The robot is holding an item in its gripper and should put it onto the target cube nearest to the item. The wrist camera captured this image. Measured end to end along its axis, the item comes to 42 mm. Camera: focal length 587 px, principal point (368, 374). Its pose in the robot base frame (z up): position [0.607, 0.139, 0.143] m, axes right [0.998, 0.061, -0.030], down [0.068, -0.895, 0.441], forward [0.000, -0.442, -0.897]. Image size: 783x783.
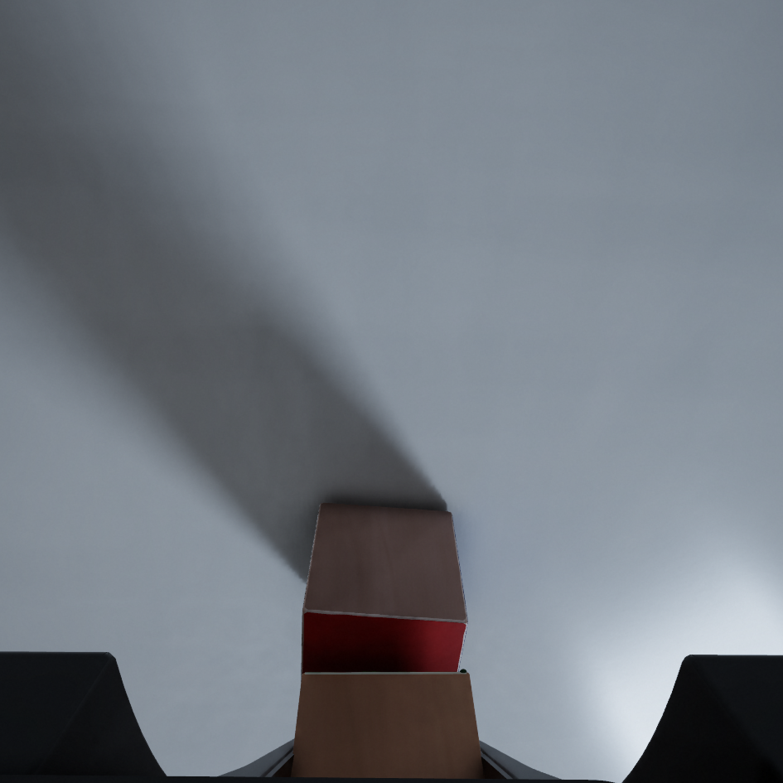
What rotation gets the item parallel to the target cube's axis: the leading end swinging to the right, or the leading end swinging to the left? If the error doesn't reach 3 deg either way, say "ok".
ok
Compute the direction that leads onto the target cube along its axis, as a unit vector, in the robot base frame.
[0.00, 0.00, -1.00]
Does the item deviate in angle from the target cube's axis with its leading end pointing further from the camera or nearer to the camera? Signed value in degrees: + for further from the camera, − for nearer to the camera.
-4
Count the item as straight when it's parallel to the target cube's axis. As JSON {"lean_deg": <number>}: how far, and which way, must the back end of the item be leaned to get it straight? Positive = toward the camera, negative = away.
{"lean_deg": 4}
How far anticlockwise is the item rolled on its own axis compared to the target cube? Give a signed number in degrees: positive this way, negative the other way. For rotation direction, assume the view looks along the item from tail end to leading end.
5
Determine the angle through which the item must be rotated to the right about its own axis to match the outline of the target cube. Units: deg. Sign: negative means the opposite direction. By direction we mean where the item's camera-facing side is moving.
5
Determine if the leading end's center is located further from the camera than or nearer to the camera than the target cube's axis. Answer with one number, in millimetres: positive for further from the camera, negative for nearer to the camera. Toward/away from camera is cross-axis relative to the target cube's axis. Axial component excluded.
5.8
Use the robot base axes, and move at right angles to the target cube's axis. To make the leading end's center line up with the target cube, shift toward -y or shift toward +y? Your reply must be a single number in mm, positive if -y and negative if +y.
-5.7
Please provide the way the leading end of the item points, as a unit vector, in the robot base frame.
[-0.02, 0.06, -1.00]
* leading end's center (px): (386, 715)
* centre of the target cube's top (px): (379, 672)
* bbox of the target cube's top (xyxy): [299, 609, 469, 727]
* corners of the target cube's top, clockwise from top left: (301, 609), (469, 621), (448, 727), (299, 717)
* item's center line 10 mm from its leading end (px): (386, 759)
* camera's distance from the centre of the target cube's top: 16.8 cm
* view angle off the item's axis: 60 deg
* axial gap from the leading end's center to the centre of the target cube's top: 7.6 mm
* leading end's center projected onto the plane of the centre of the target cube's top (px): (386, 687)
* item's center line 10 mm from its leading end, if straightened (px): (386, 757)
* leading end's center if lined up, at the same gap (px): (378, 700)
